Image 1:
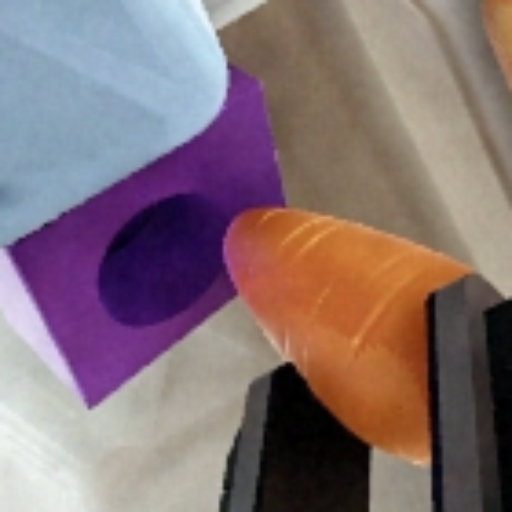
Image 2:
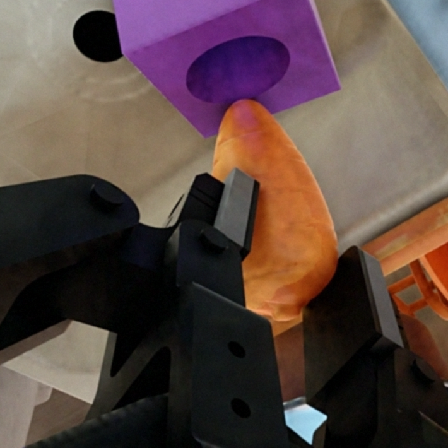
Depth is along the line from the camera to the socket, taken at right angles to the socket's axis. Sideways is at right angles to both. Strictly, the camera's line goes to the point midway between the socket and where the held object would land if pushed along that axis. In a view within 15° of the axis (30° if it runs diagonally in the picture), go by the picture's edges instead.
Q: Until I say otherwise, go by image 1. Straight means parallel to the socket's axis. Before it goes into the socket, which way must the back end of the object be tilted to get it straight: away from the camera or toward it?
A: The back end must be tilted 3° toward the camera.
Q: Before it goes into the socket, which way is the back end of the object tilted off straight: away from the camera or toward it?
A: The back end is tilted 3° away from the camera.
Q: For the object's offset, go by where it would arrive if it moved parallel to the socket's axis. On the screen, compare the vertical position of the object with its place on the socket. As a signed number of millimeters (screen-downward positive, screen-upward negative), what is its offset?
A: -11.1 mm
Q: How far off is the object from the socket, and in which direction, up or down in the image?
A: 11.1 mm up
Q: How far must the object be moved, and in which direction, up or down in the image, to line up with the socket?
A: 11.1 mm down
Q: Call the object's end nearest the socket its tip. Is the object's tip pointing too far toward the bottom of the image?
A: Yes
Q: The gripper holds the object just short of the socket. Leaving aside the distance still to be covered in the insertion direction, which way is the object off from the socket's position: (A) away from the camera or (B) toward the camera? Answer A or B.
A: A
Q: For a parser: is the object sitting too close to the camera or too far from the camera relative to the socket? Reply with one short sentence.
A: It is too far from the camera.
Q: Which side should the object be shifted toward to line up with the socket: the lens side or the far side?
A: the lens side
